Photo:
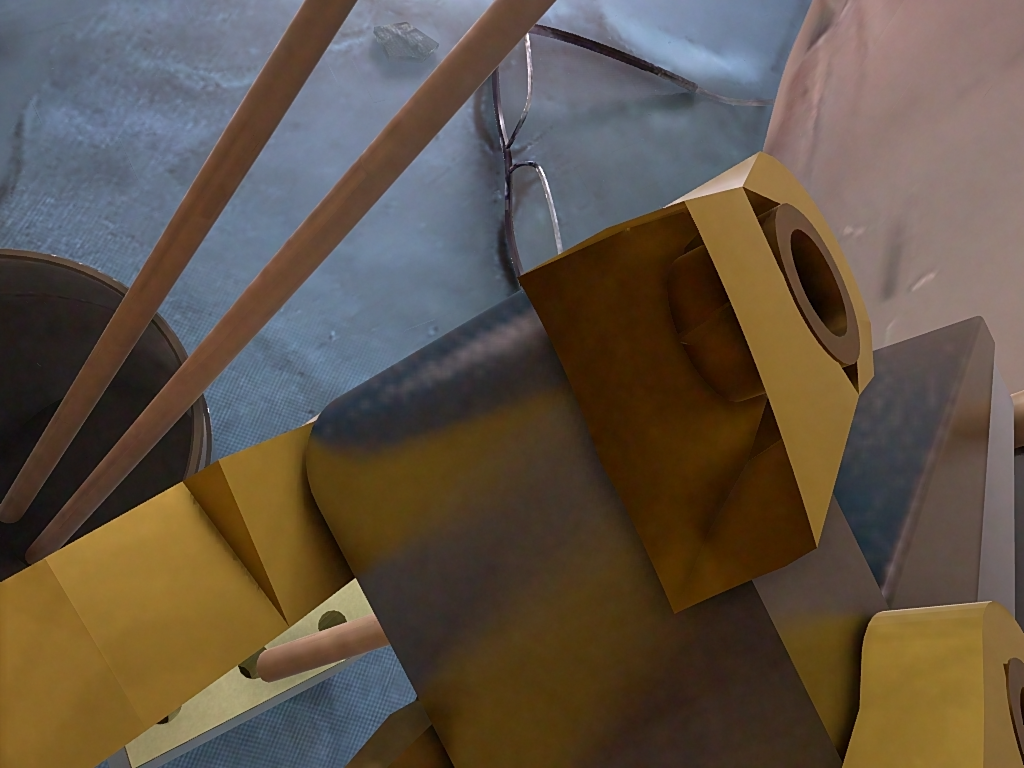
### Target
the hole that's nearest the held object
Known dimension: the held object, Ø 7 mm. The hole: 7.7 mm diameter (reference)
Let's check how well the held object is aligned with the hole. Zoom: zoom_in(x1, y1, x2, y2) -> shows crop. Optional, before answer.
zoom_in(210, 610, 350, 750)
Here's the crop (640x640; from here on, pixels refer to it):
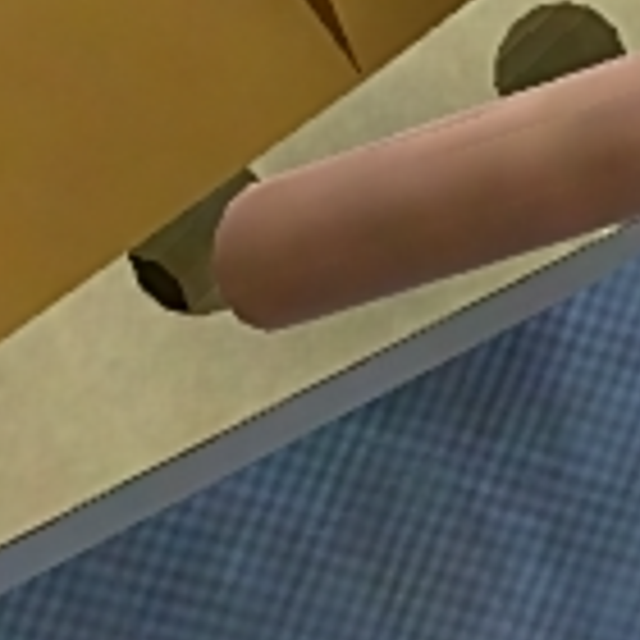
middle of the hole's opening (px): (206, 237)
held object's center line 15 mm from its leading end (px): (478, 187)
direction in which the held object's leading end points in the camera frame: [-0.82, 0.40, 0.42]
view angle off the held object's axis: 39°
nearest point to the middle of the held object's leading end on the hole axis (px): (252, 190)
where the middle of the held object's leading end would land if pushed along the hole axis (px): (217, 301)
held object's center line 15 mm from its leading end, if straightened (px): (344, 182)
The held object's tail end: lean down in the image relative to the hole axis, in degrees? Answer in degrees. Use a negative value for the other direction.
-4
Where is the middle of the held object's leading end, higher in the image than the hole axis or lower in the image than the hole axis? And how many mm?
lower, 3.0 mm
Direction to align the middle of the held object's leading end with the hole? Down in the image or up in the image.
up
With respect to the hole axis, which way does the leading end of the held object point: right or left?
left
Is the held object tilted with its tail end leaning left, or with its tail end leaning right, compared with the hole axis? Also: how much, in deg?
right, 25°
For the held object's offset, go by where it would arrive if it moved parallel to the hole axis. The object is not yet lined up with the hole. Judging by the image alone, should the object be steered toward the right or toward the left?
Toward the left
